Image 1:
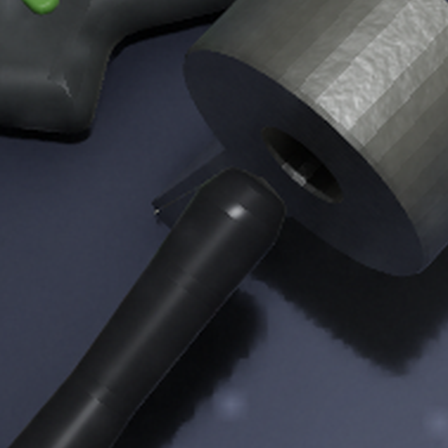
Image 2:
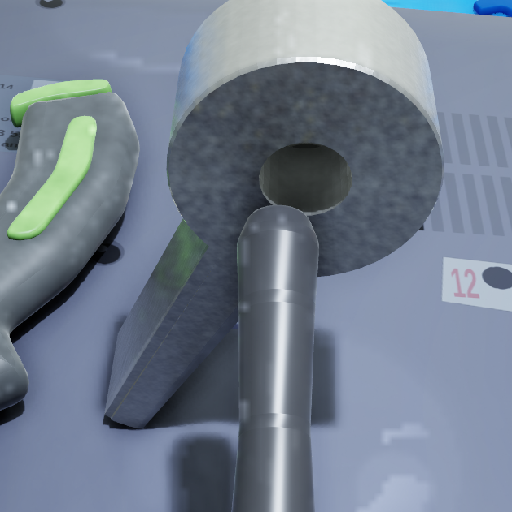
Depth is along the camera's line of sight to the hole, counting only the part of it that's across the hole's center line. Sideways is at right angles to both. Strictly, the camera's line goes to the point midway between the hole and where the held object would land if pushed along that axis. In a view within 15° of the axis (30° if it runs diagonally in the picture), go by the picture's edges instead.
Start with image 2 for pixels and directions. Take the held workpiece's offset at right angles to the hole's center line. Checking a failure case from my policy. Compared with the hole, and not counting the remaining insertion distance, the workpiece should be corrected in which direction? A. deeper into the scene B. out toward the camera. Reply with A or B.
B
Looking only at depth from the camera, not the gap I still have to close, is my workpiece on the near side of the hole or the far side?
It's on the far side.
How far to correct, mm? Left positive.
-3.1 mm
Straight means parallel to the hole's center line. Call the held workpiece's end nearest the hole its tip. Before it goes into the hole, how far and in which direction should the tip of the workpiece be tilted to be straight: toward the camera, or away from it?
17.3° away from the camera
